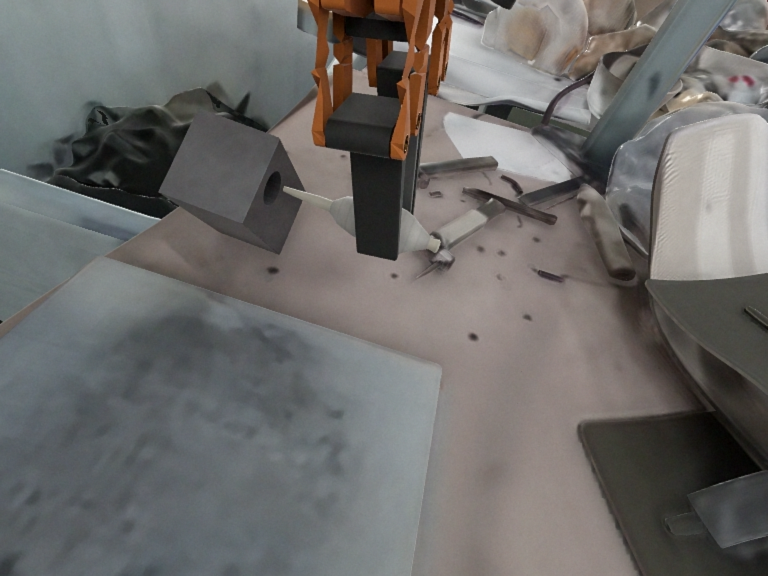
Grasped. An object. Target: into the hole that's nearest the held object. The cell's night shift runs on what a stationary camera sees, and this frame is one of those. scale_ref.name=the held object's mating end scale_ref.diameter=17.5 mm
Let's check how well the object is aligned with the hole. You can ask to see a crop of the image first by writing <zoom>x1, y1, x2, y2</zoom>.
<zoom>220, 100, 380, 260</zoom>
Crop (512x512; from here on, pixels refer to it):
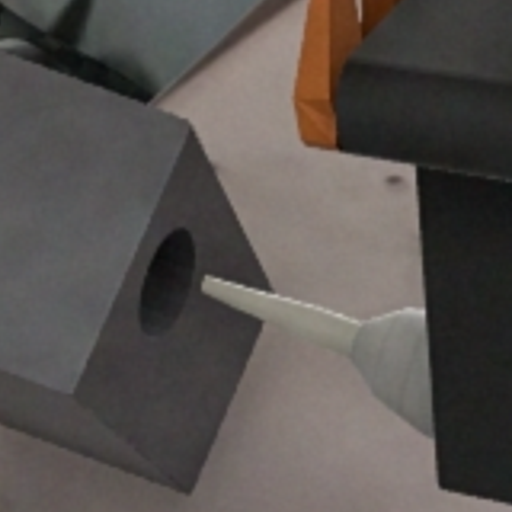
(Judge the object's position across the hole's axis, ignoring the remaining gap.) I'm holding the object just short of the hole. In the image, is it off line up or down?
up
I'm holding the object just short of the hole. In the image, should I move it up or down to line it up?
down
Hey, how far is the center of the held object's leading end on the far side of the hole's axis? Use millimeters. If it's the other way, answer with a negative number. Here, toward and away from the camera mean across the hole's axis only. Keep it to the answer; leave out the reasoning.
-1.8
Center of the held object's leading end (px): (205, 284)
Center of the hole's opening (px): (167, 285)
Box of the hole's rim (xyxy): [139, 228, 194, 341]
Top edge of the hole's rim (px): (185, 228)
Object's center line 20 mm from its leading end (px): (314, 325)
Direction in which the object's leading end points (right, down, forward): [-0.93, -0.35, 0.02]
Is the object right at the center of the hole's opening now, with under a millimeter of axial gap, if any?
No
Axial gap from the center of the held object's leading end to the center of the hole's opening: 6.8 mm
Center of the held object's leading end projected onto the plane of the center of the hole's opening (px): (167, 270)
